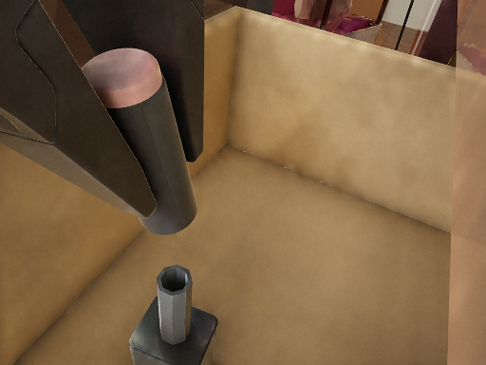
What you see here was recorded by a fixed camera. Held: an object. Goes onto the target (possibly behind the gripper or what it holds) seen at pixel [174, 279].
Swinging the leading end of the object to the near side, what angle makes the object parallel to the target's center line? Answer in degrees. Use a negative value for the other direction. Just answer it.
6
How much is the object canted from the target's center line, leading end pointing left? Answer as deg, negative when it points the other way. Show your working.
Leading end at [168, 209]
30 mm back along its center line: [141, 133]
If it were straight, that would be at [166, 123]
The difference has a component of 24.6 px left
At about 4.41 px/mm, that's 24.6 / 4.41 = 5.6 mm
Its top leans asin(5.6 / 30) = 11° that way, so its leading end points right
=> -11
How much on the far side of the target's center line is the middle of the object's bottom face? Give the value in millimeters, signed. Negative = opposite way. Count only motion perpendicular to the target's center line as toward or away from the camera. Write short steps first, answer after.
Leading end at [168, 209], target at [174, 279]
Gap along the axis ≈ 36.1 mm
Pushed straight on, it lands at [170, 278]
Its miss has a component of 1.5 px to the far side
Scale that way ≈ 2.41 px/mm
Offset = 1.5 / 2.41 = 0.6 mm
=> 0.6
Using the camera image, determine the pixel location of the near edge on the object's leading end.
[169, 234]
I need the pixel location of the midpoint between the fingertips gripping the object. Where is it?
[164, 177]
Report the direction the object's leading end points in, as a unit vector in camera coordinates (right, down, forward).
[0.05, 0.64, 0.77]
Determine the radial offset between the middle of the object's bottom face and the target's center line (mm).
1.6
